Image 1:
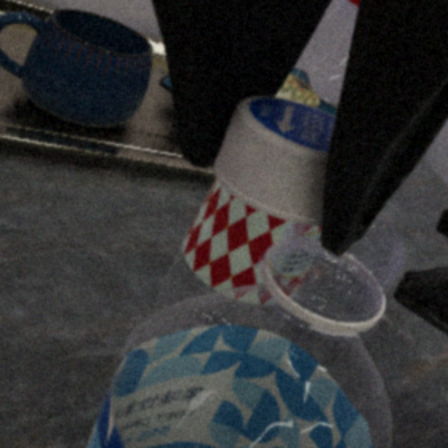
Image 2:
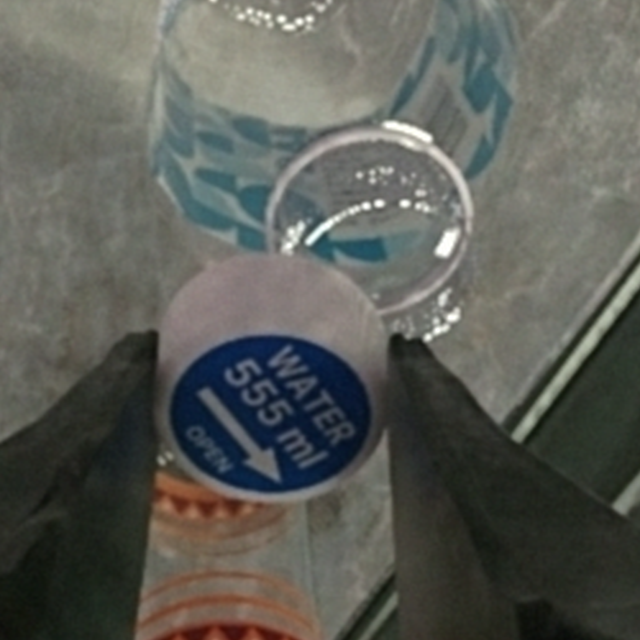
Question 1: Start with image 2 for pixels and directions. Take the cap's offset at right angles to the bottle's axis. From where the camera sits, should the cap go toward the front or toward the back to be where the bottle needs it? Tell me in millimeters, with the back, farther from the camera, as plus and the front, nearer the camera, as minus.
-6 mm
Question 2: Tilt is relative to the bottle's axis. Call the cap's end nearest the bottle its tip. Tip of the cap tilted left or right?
Right
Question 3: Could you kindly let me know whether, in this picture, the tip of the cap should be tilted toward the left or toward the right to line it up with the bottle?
The tip should be tilted toward the left.
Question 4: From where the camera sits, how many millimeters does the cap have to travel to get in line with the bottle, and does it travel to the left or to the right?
17 mm, to the right
